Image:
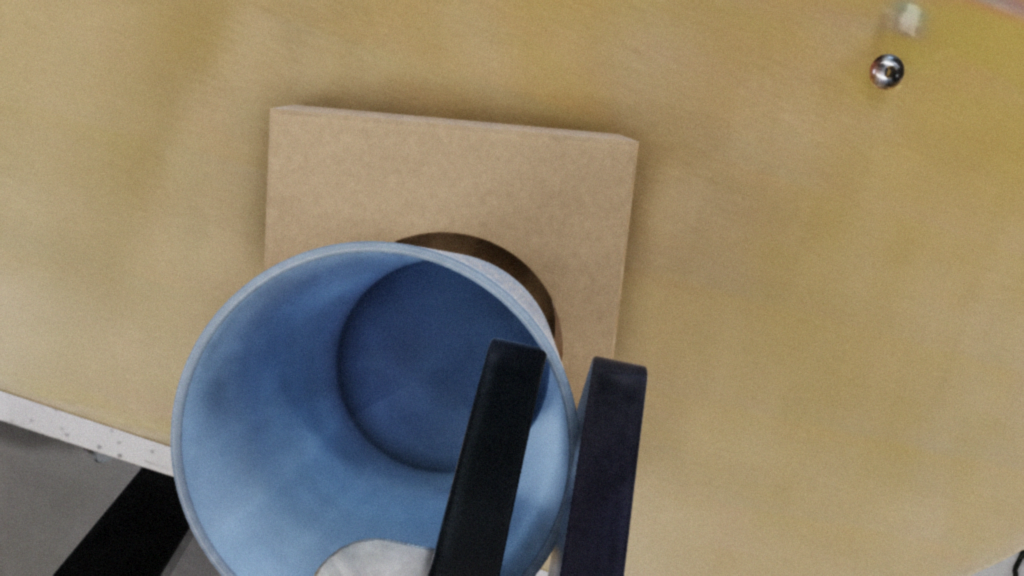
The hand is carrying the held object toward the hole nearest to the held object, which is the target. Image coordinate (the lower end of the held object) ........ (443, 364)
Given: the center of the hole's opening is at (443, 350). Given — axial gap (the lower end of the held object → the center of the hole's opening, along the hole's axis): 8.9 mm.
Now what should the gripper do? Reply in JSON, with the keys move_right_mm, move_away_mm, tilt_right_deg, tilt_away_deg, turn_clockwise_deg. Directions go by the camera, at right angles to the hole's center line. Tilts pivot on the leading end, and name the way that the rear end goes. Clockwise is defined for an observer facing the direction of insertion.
{"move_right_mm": -0.3, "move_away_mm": -0.1, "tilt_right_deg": 7, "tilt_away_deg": 8, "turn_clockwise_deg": 0}

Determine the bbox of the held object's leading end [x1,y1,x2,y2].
[332, 252, 556, 475]

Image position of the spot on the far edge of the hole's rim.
(433, 462)

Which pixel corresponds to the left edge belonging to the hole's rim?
(322, 340)

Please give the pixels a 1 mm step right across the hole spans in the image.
5.2

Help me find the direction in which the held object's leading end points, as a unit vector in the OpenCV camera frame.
[0.06, -0.07, 1.00]

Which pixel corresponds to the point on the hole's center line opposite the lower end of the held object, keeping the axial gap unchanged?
(442, 363)

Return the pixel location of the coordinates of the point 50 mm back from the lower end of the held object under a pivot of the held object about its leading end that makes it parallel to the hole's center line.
(434, 474)

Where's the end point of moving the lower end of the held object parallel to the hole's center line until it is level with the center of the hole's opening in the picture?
(445, 351)
